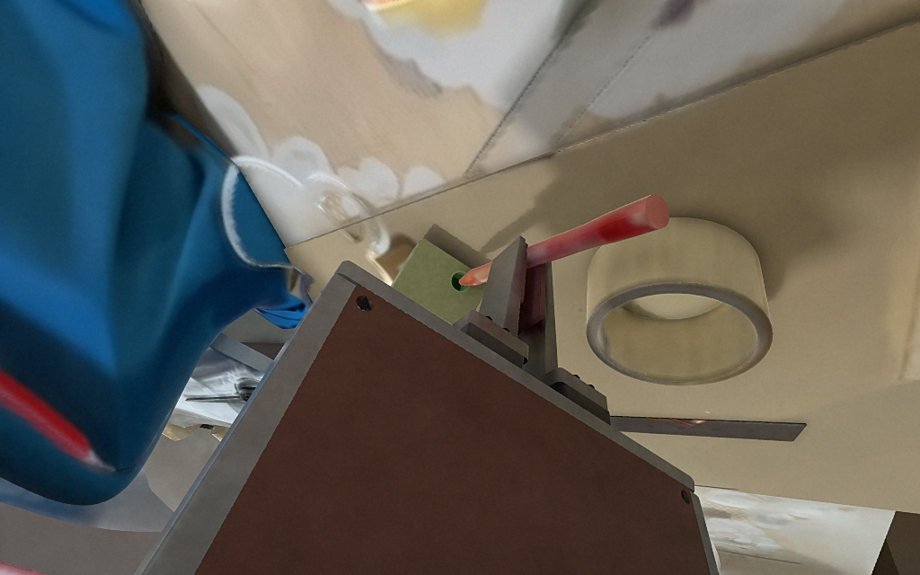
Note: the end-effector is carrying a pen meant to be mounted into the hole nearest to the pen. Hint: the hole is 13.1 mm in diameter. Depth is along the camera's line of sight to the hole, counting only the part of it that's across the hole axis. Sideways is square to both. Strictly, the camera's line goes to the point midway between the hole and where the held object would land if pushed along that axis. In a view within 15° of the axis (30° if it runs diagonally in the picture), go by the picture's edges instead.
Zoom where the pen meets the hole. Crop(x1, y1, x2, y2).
crop(390, 240, 490, 340)
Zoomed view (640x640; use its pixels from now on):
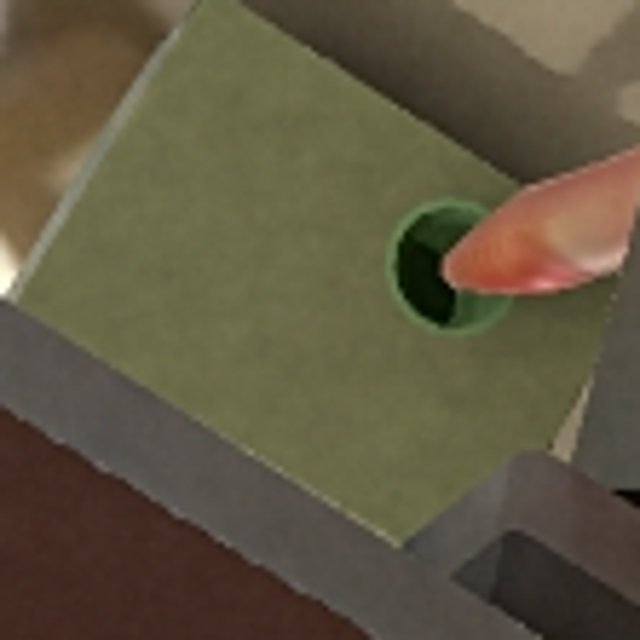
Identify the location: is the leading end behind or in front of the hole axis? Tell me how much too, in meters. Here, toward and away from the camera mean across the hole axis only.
in front, 0.001 m
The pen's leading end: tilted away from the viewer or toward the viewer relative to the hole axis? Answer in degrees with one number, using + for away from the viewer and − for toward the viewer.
-8
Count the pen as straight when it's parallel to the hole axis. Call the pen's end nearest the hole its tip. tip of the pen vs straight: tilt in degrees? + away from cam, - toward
-8°
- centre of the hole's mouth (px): (453, 267)
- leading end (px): (460, 269)
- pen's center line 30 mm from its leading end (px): (599, 218)
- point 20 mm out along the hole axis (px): (513, 237)
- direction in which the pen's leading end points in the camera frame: [-0.44, 0.15, 0.89]
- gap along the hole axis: 0.004 m
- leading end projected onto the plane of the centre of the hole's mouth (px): (448, 275)
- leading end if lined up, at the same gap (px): (465, 261)
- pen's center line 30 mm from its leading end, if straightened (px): (556, 222)
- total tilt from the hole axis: 9°
